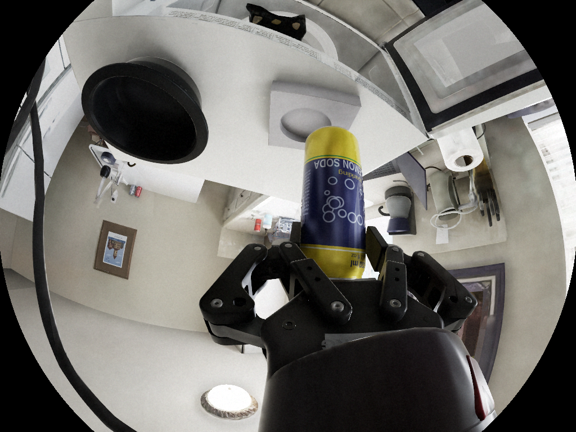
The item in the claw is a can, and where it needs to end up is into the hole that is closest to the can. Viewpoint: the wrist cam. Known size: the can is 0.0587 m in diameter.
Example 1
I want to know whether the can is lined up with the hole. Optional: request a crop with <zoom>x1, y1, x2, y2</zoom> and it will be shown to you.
<zoom>170, 10, 470, 310</zoom>
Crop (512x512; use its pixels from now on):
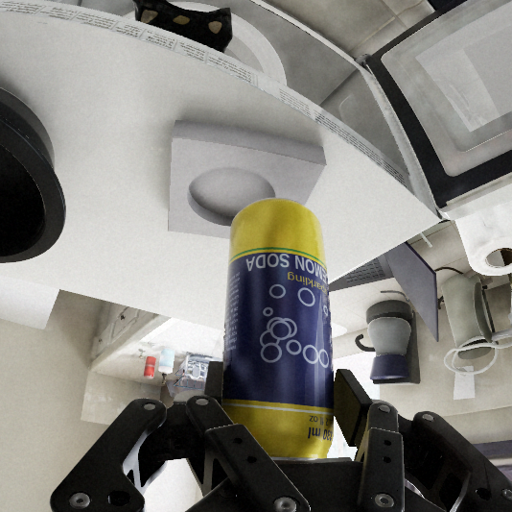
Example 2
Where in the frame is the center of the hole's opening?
x=231, y=199
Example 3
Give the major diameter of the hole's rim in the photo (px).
89 px
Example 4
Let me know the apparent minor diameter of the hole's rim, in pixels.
60 px
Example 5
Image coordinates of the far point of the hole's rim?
x=232, y=226
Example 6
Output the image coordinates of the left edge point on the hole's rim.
x=187, y=199
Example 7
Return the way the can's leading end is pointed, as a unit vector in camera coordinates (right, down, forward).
[0.09, -0.94, 0.33]
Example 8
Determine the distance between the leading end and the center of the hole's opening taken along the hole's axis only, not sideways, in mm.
27 mm
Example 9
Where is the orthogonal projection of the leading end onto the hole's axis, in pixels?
x=229, y=228
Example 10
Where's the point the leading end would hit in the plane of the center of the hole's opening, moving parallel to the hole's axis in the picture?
x=274, y=194
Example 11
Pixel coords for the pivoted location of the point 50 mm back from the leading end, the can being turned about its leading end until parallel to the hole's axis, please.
x=276, y=291
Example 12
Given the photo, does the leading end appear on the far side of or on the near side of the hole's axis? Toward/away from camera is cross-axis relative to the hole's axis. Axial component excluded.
near side
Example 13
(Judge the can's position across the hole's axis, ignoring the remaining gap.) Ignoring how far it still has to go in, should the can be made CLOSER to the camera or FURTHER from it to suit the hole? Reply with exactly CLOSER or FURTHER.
FURTHER
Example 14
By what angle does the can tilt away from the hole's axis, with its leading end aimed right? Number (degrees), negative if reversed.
-1
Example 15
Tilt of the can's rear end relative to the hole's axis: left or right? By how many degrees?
right, 1°
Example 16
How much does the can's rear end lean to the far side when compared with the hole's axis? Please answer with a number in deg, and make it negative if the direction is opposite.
-1
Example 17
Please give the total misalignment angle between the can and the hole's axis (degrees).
1°
